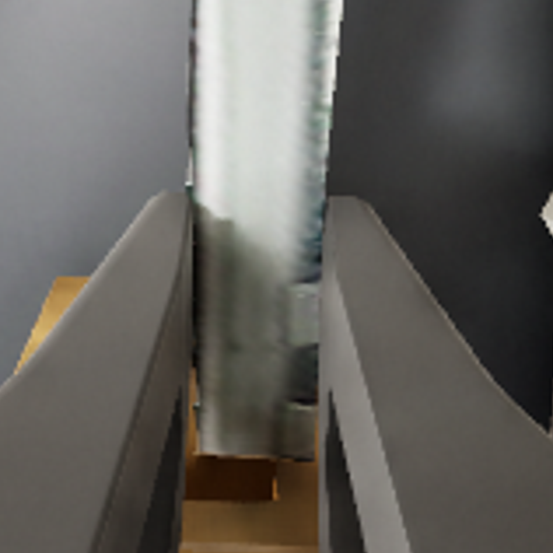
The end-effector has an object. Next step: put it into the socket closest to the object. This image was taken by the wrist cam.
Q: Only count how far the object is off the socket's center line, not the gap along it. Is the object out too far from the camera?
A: Yes

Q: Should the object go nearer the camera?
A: Yes

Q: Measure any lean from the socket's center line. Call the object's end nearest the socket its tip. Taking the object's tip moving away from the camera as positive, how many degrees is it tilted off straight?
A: 19°

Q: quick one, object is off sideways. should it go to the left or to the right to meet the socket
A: to the left
